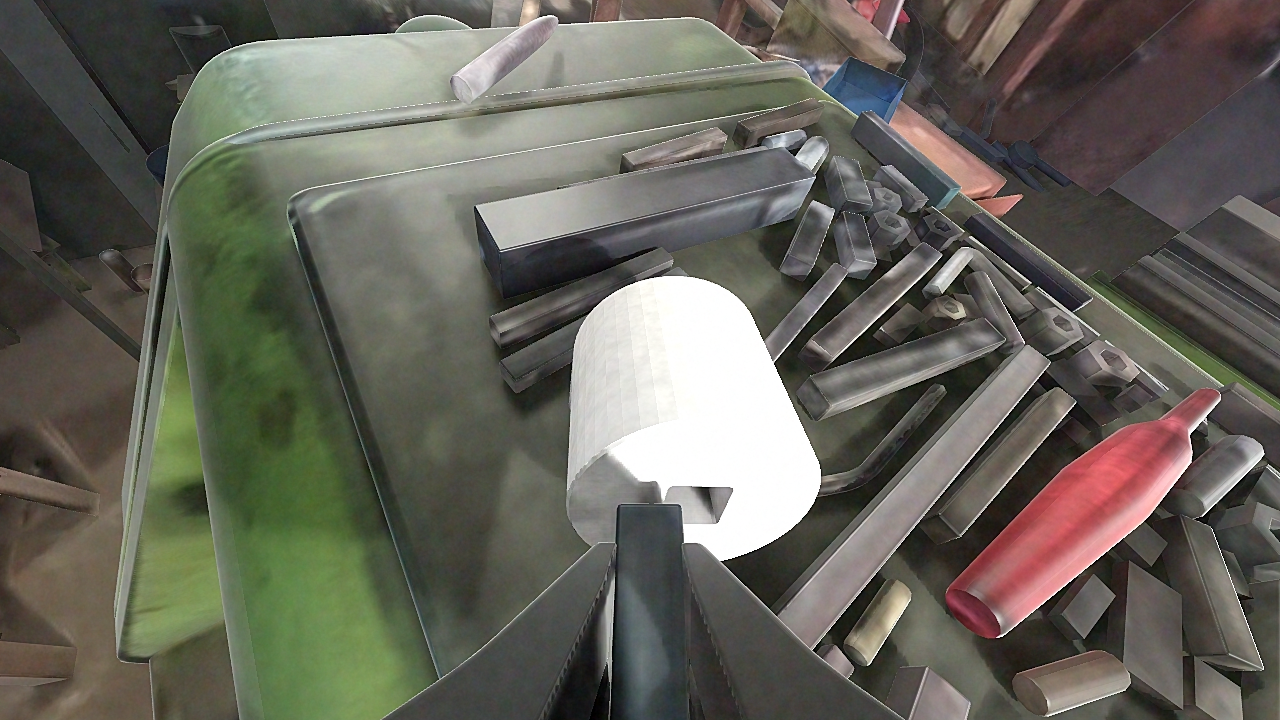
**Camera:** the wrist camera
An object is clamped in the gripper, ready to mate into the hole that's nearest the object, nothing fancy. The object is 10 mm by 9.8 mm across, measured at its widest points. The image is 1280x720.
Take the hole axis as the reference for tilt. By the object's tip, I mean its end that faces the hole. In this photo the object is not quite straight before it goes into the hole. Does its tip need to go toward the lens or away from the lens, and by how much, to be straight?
Away from the lens, 12°

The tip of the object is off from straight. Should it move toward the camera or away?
away

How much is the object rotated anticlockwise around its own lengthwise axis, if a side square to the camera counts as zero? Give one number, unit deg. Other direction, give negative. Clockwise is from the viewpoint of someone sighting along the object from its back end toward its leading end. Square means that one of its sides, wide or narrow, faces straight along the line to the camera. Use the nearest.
0

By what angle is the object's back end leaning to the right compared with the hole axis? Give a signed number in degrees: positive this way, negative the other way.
-6

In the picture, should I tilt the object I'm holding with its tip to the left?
Yes

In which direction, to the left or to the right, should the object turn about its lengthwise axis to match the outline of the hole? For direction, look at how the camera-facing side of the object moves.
Right

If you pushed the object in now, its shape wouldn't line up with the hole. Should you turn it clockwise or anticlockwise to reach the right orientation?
Turn it clockwise.

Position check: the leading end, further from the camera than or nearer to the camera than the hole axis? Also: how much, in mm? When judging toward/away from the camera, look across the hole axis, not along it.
5.9 mm nearer

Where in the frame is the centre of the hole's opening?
(694, 506)

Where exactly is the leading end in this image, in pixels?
(649, 513)

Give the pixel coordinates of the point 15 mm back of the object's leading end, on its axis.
(650, 622)

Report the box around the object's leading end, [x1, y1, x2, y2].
[616, 501, 682, 523]

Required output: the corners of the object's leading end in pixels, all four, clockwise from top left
(616, 501), (682, 501), (679, 523), (619, 523)

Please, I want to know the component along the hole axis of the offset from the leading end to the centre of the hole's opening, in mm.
3.8

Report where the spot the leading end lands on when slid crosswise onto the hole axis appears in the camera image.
(698, 526)

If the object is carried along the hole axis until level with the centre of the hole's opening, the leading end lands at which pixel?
(647, 492)

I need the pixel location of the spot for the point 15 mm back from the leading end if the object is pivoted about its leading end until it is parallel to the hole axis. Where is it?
(660, 614)
